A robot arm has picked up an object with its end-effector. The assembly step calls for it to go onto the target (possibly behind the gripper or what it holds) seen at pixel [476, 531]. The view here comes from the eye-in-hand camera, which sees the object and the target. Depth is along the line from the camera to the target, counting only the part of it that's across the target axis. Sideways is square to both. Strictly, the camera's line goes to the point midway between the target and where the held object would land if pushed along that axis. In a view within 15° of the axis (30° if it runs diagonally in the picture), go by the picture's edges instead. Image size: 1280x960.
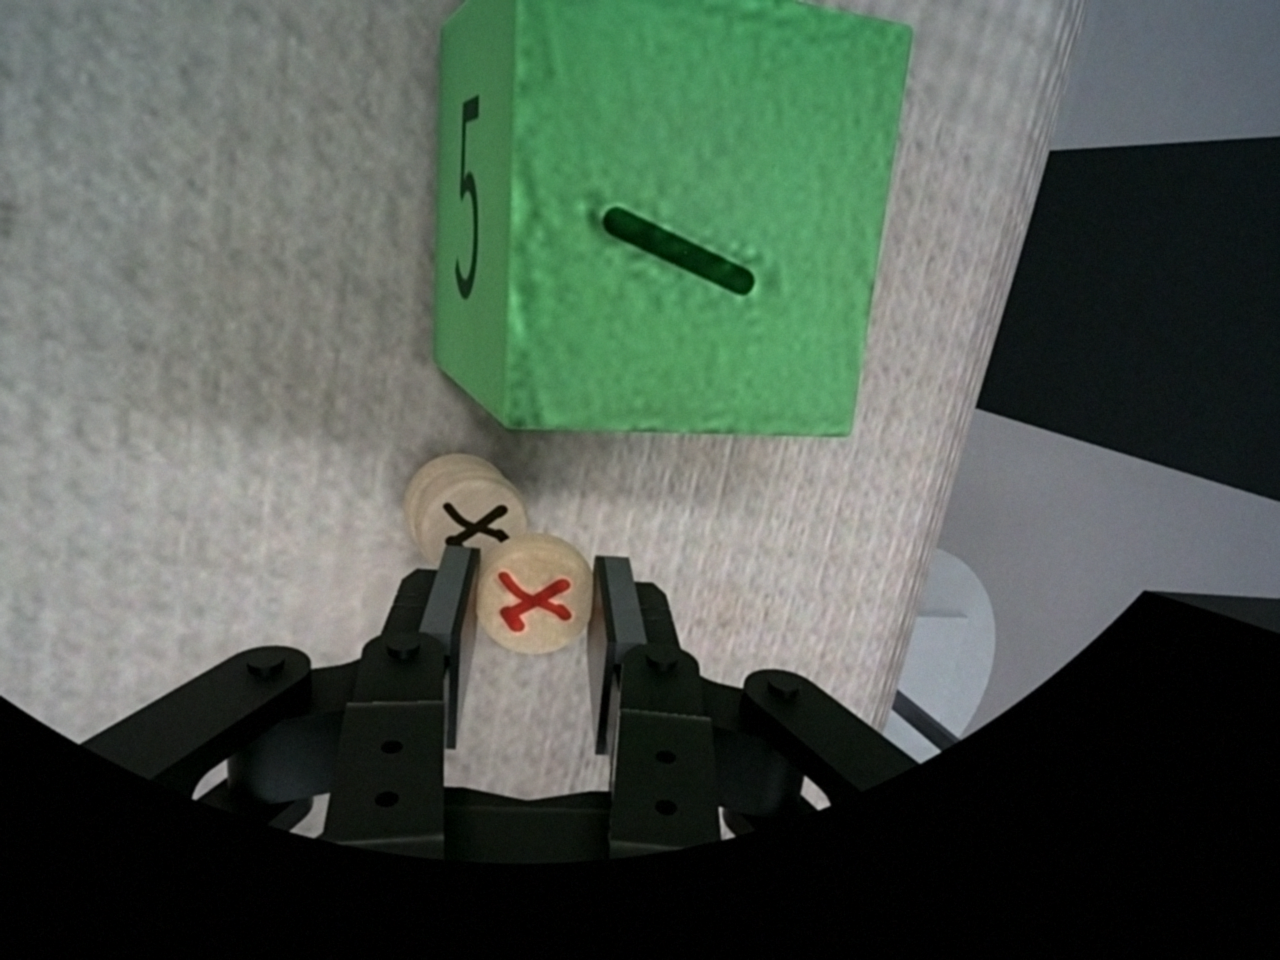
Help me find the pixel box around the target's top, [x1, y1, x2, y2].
[421, 479, 528, 581]
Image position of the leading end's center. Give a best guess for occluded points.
[535, 582]
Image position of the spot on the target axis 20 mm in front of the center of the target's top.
[495, 565]
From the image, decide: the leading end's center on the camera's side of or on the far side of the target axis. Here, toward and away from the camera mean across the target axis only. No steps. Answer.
Far side
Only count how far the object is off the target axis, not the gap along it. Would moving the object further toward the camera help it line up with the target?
Yes
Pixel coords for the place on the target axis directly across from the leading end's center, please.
[489, 554]
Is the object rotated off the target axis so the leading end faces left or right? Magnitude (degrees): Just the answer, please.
14.8 degrees right
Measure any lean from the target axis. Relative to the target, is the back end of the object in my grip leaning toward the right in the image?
No
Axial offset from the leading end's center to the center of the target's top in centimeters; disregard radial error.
1.38 cm
